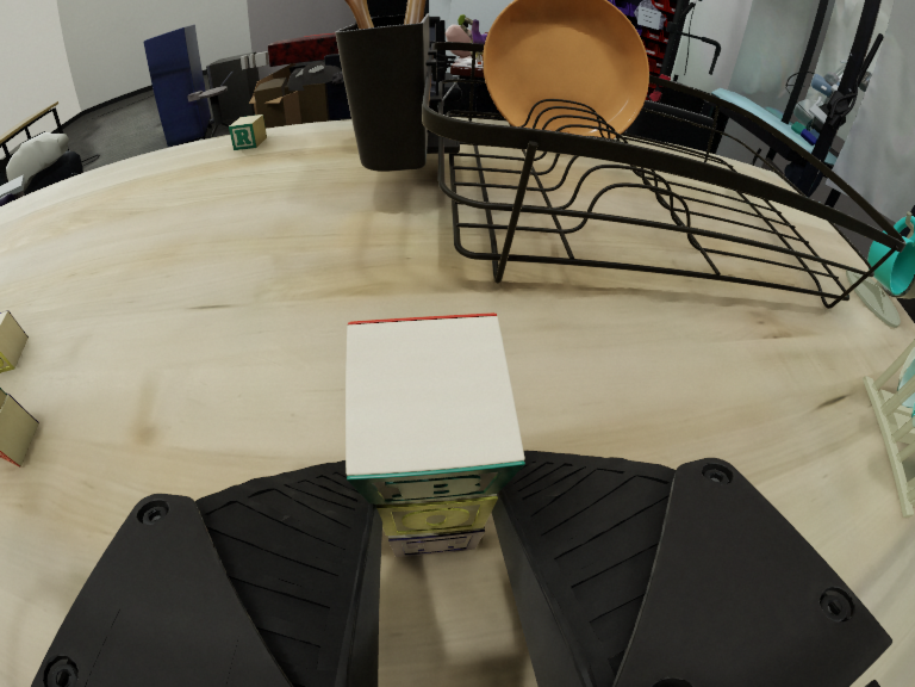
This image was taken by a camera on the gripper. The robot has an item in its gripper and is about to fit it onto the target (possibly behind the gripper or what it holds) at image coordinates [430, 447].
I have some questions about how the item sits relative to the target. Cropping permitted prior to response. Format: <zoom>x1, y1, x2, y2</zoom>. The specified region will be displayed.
<zoom>300, 320, 570, 590</zoom>
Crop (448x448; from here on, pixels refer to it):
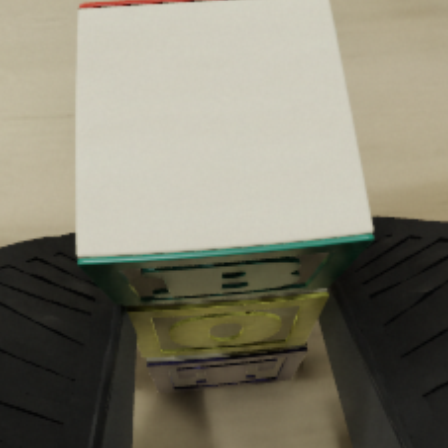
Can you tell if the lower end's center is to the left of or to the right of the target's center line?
left
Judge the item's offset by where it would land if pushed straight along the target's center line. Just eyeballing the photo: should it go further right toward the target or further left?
It should go further right.
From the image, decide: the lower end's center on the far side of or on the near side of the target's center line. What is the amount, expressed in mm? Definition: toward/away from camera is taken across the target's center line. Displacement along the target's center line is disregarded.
0 mm
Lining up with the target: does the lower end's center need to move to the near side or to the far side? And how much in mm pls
0 mm
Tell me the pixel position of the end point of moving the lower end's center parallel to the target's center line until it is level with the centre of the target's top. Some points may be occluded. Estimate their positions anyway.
(213, 211)
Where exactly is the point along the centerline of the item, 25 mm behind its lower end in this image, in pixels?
(213, 129)
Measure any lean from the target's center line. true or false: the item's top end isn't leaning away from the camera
true
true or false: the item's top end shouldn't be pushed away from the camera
false
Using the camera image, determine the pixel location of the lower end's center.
(213, 196)
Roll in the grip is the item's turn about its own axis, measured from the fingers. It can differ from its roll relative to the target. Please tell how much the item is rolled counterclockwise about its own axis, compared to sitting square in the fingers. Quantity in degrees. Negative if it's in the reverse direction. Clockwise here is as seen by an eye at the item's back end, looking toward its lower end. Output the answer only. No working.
+1
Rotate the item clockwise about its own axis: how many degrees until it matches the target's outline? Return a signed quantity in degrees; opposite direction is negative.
0
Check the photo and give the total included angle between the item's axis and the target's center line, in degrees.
10°
